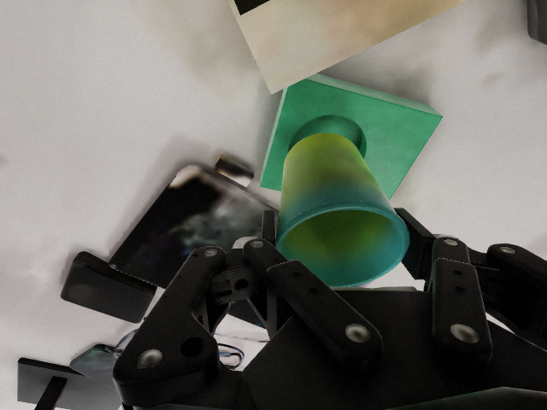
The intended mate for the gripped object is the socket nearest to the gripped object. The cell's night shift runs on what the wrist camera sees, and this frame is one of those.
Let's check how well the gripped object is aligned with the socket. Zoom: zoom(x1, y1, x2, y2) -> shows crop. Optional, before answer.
zoom(180, 20, 440, 280)
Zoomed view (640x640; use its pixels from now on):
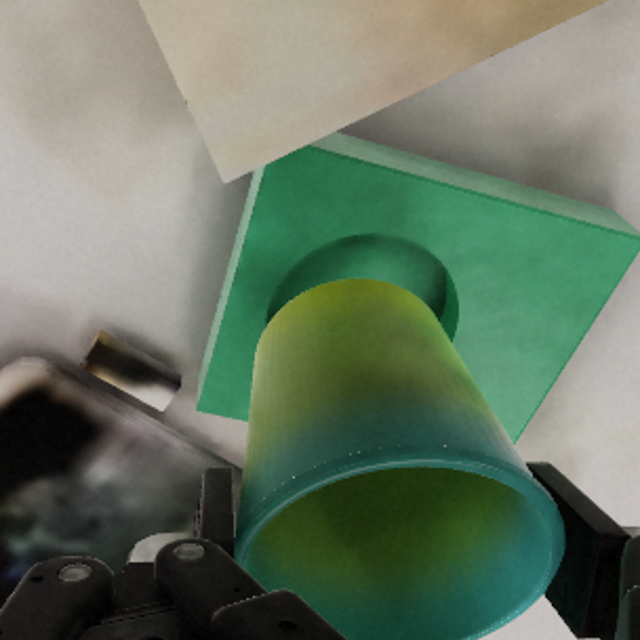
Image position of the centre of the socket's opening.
(361, 326)
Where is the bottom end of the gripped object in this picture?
(347, 357)
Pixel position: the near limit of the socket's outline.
(339, 238)
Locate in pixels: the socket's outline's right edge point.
(458, 298)
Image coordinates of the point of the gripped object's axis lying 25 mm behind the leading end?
(359, 415)
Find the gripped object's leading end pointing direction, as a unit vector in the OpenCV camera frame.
[0.00, -0.69, 0.73]
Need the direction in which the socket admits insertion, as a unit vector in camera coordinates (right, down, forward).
[0.01, -0.62, 0.78]
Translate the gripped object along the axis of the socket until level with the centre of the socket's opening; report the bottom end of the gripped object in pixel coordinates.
(338, 321)
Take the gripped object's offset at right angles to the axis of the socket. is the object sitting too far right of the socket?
no
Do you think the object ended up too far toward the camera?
Yes
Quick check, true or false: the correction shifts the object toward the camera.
False
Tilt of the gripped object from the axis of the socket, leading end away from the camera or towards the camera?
Towards
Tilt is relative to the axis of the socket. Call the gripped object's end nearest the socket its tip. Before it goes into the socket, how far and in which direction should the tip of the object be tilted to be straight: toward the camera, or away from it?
5° away from the camera
